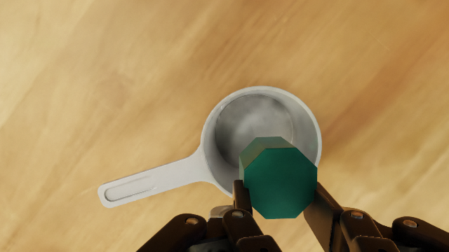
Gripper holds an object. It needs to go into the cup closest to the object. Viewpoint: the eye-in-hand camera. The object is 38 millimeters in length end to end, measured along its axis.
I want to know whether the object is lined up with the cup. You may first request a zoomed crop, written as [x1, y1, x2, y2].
[140, 2, 390, 252]
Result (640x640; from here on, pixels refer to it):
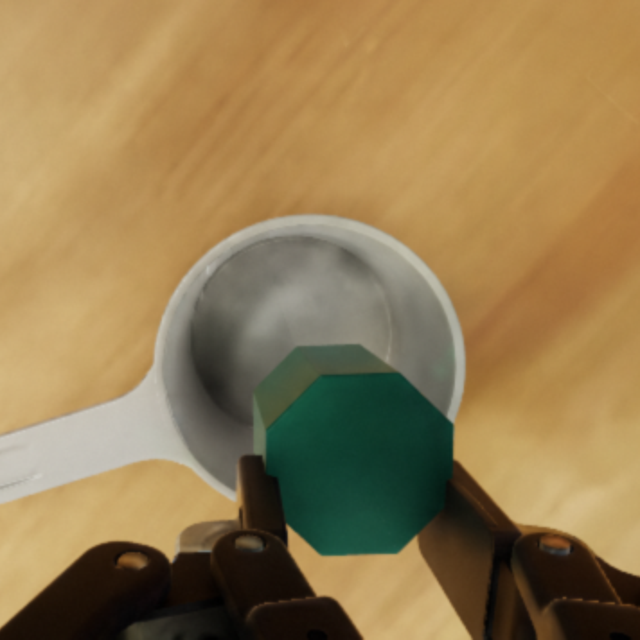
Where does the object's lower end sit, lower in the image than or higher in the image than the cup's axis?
lower
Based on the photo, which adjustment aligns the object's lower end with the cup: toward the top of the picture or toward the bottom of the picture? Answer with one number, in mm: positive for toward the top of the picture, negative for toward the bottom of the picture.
7.4
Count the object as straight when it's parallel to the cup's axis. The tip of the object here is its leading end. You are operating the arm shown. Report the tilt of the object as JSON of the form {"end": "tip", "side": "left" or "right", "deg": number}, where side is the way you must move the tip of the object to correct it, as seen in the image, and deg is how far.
{"end": "tip", "side": "right", "deg": 2}
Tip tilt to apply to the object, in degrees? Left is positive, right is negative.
-2°
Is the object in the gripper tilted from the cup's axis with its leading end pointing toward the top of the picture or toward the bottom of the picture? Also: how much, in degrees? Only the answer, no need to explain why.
down, 1°
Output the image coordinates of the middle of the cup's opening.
(308, 371)
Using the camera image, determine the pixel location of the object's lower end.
(328, 418)
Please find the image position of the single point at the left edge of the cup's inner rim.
(162, 370)
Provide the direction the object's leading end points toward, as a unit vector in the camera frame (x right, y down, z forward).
[-0.02, -0.11, 0.99]
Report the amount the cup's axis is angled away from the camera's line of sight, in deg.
13°
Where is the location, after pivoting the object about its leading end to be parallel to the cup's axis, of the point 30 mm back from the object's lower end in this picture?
(346, 456)
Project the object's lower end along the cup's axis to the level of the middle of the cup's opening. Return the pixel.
(318, 397)
